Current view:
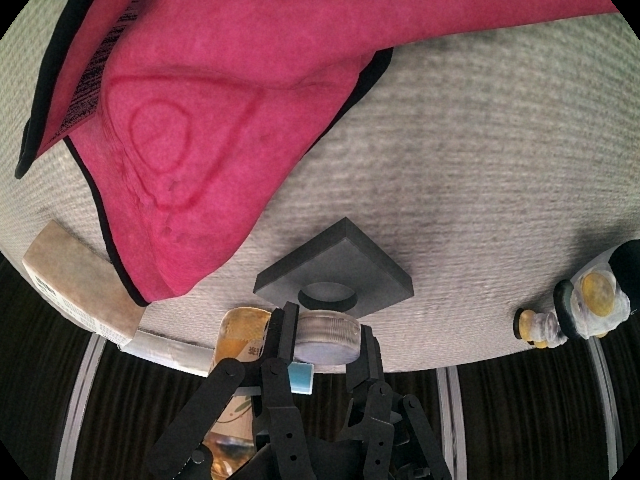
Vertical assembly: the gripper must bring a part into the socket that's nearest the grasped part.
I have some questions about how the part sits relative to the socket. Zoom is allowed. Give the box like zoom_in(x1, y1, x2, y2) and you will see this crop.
zoom_in(250, 230, 400, 380)
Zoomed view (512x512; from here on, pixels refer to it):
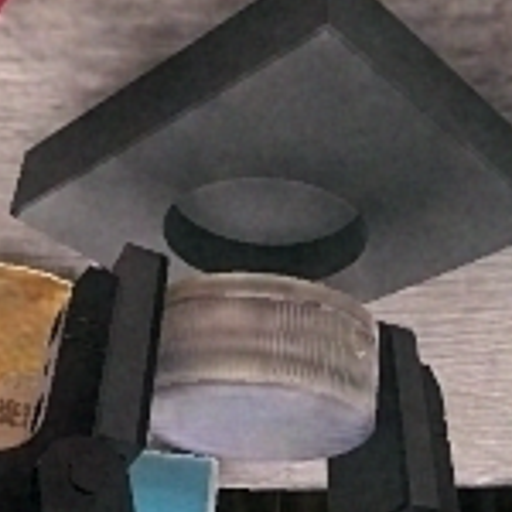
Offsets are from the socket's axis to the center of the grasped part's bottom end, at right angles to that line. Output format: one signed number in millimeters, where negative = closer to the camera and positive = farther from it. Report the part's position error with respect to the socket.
-15
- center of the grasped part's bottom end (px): (258, 330)
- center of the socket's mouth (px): (264, 237)
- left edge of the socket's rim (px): (162, 230)
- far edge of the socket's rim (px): (262, 286)
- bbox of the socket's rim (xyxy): [162, 177, 367, 286]
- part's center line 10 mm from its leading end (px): (254, 384)
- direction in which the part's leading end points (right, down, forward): [0.09, -0.70, 0.71]
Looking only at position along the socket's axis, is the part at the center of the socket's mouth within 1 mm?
no
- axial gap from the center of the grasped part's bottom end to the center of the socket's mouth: 28 mm
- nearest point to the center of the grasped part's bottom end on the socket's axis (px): (257, 364)
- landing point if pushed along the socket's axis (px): (266, 195)
